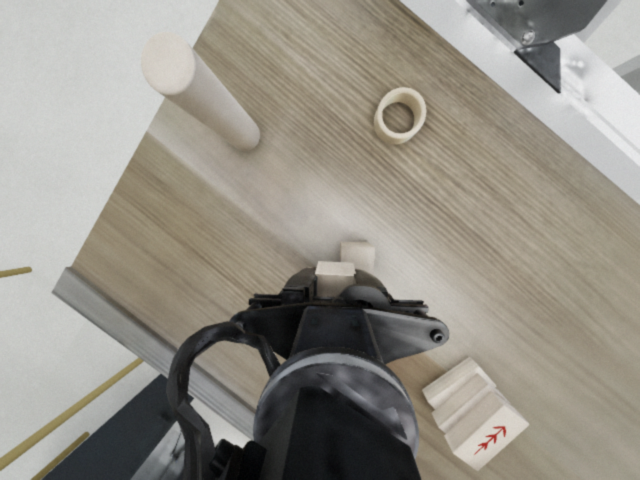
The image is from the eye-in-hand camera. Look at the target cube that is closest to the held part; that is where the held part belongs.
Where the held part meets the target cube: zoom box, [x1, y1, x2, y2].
[260, 200, 390, 330]
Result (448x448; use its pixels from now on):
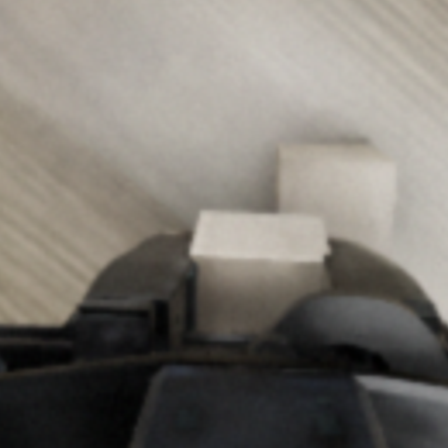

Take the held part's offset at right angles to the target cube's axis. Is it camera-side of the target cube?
No.

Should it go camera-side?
Yes.

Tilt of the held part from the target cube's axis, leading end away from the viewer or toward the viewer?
Toward

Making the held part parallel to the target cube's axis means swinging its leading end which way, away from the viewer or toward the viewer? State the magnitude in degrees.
Away, 4.5 deg

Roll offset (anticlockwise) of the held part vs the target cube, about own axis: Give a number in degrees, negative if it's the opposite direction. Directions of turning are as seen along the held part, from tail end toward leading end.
-0.4

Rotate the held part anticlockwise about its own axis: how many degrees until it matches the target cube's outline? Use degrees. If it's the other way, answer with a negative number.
+0.4

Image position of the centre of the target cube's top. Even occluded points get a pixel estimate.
(336,216)

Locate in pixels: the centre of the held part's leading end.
(258,269)

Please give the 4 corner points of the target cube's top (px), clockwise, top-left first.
(279,157), (397,161), (391,274), (276,270)

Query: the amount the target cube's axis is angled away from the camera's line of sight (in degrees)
15.2 deg

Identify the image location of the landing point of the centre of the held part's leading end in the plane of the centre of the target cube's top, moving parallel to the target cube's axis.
(258,260)

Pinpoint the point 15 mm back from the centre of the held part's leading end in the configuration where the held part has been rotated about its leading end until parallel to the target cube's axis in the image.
(258,290)

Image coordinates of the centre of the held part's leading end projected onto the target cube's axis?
(339,223)
